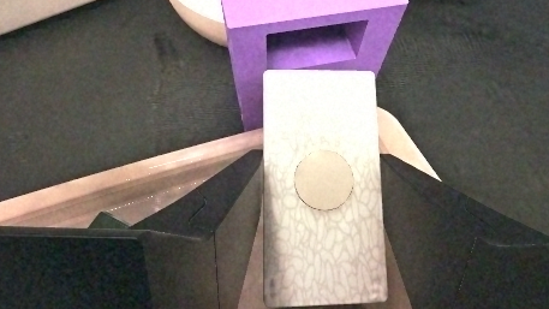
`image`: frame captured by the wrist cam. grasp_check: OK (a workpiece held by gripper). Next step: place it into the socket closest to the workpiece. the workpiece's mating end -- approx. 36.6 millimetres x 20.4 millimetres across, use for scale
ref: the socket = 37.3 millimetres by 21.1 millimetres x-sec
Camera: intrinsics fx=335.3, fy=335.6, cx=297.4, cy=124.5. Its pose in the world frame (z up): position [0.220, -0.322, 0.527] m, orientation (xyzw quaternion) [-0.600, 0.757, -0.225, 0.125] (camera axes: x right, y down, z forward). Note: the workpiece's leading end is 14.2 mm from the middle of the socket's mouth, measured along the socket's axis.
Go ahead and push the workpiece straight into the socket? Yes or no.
No. Tilt the workpiece's tail end 17° right and 14° closer to the camera, pivoting on its leading end. Shift the workpiece 0.4 cm right and 0.1 cm farther from the camera. Then slide it straight in.
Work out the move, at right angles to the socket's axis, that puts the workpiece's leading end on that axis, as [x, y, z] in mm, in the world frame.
[0.0, -4.0, 0.3]
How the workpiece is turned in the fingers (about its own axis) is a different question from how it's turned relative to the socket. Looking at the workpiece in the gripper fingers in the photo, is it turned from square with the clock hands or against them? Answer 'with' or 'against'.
with
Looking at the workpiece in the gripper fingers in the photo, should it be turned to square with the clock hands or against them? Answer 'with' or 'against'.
against
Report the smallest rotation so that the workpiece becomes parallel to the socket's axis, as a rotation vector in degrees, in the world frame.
[0, 18, 12]
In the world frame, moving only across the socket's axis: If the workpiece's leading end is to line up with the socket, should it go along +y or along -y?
-y
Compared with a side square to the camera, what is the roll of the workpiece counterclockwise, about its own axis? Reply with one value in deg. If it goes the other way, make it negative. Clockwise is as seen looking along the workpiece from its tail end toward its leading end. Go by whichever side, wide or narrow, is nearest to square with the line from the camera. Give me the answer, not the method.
-9
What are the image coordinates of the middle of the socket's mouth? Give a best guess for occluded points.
[315, 47]
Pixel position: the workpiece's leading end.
[315, 79]
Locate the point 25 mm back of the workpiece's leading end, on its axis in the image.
[317, 150]
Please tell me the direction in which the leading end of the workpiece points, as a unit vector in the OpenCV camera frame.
[-0.02, -0.98, 0.20]
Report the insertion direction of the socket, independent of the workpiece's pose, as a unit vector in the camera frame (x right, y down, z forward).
[-0.25, -0.85, 0.46]
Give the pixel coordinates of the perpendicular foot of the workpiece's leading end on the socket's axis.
[326, 77]
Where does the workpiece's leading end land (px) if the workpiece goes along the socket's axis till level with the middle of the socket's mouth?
[305, 49]
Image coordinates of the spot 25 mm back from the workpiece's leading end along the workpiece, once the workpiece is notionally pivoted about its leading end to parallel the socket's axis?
[337, 141]
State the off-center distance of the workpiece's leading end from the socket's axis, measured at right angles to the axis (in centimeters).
0.4
